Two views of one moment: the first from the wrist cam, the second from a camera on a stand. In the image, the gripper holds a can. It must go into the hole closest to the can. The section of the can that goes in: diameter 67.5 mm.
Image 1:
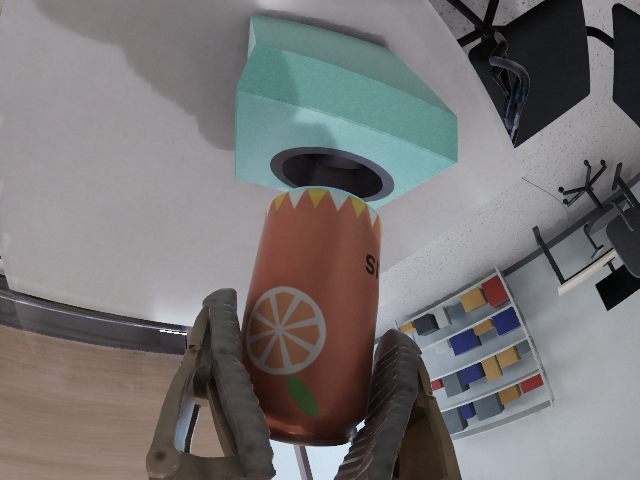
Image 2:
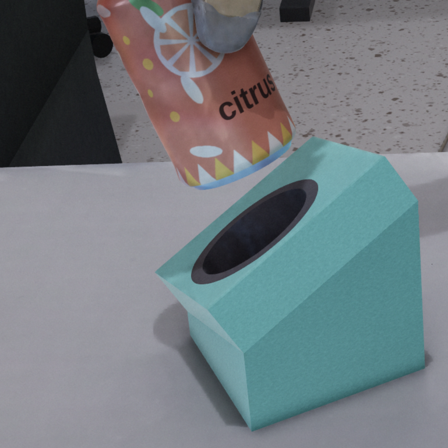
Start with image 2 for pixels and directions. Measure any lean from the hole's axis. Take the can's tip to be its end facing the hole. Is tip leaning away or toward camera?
toward
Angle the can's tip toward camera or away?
away
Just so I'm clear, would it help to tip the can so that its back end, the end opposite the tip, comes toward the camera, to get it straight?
Yes
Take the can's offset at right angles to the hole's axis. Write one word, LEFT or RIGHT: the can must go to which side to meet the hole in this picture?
LEFT
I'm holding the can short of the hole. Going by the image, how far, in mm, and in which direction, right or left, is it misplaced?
16.9 mm, right
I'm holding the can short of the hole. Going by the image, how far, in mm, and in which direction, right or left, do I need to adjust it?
16.9 mm, left
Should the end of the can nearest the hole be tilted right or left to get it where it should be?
right
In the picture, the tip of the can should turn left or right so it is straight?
right
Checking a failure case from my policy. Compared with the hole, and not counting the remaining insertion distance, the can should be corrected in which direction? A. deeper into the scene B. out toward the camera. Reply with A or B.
B
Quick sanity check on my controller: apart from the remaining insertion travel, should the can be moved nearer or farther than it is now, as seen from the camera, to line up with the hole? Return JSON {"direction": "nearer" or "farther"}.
{"direction": "nearer"}
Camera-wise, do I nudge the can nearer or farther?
nearer
